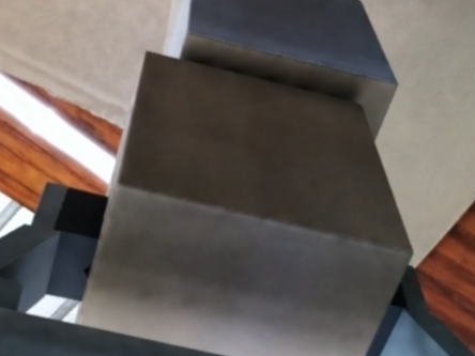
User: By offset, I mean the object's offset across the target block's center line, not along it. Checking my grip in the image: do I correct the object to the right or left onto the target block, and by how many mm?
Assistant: Right, 10.6 mm
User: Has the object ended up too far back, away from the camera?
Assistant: Yes
